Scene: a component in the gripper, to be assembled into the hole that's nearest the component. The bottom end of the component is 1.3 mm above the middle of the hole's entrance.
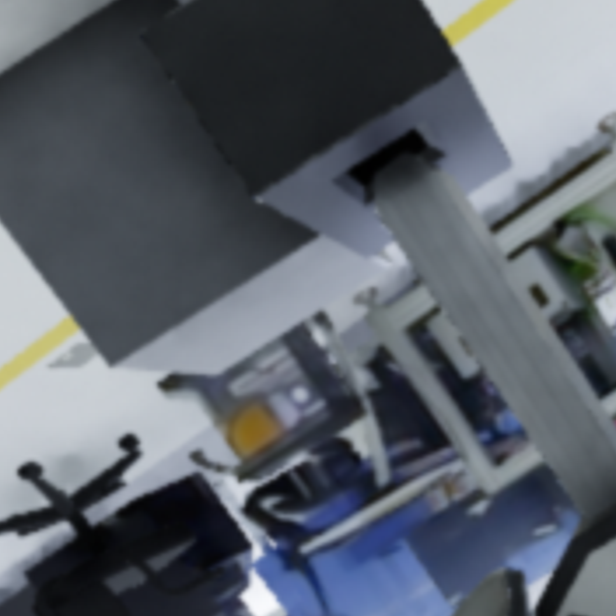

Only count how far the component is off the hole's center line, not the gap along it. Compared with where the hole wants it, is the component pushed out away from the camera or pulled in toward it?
Pulled in
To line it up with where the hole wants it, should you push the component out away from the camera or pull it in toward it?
Push out
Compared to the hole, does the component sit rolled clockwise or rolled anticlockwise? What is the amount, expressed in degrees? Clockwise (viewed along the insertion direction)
Anticlockwise, 9 degrees
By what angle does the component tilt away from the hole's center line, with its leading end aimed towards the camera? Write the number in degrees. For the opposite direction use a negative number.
5
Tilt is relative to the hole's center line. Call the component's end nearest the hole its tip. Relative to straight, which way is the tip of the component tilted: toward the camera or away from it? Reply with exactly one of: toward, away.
toward
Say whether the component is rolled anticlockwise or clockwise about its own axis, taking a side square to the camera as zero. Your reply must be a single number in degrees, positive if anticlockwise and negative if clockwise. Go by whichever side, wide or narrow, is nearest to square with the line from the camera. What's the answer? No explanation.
14
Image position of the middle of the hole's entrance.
(392, 166)
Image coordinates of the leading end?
(396, 164)
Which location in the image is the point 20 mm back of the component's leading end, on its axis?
(490, 306)
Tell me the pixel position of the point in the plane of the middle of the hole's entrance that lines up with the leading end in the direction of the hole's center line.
(389, 154)
